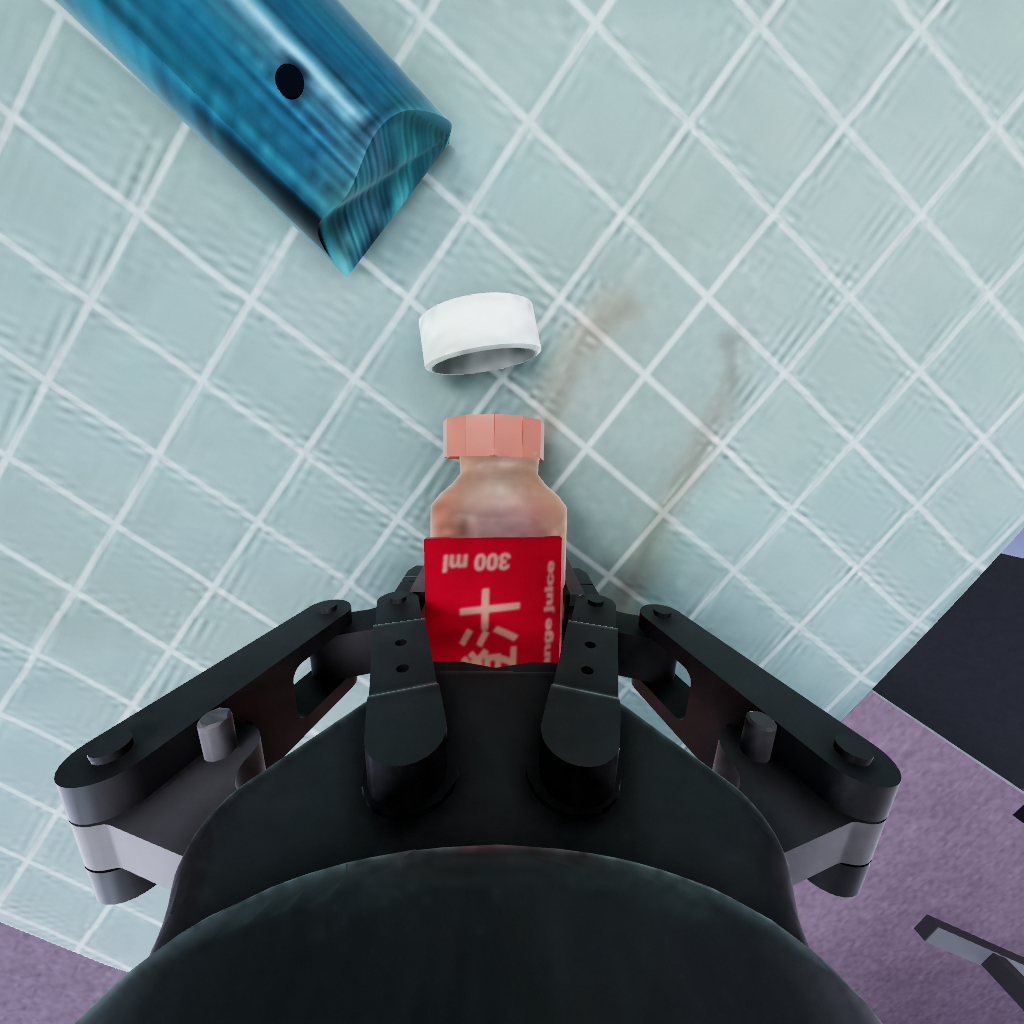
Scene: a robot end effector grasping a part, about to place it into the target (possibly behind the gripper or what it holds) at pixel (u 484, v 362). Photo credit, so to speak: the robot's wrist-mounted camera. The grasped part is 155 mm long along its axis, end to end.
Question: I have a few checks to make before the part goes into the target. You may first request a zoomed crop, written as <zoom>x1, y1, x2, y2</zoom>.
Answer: <zoom>210, 190, 720, 700</zoom>
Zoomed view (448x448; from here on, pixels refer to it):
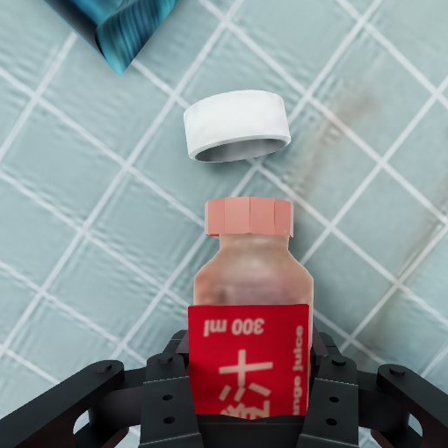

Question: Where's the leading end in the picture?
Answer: [249, 204]

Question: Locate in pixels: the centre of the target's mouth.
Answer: [240, 151]

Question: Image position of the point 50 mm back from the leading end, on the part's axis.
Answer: [248, 324]

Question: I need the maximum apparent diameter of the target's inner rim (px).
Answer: 91 px

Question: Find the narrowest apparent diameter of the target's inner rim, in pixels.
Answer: 19 px

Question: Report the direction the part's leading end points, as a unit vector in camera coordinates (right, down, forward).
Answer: [0.02, -1.00, -0.09]

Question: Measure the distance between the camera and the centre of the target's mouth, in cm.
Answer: 14.5 cm

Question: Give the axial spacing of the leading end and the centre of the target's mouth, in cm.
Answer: 2.2 cm

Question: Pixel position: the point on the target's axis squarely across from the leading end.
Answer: [249, 204]

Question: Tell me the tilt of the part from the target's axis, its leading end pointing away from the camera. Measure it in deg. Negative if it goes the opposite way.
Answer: 6.5

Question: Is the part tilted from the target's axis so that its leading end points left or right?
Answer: Right

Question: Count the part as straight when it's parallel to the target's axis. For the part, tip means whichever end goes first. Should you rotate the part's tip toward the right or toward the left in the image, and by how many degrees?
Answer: Toward the left, 10.5°

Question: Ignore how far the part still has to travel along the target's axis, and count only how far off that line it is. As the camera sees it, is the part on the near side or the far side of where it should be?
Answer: the near side
